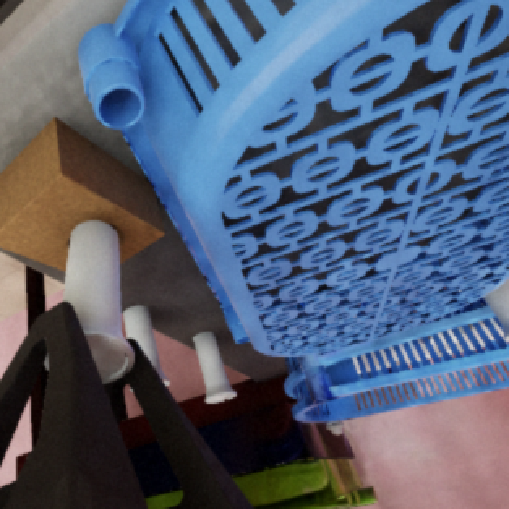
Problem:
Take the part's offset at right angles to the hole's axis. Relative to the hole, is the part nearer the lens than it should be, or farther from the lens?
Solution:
Nearer
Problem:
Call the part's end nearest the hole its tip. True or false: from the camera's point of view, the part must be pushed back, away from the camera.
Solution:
True
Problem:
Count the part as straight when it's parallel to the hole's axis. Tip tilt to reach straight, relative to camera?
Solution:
14.5° toward the camera.
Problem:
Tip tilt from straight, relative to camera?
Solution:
14.5° away from the camera.
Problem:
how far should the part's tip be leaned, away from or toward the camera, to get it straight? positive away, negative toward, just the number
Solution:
-14.5°
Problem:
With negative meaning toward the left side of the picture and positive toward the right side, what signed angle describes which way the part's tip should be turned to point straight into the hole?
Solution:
-7.0°
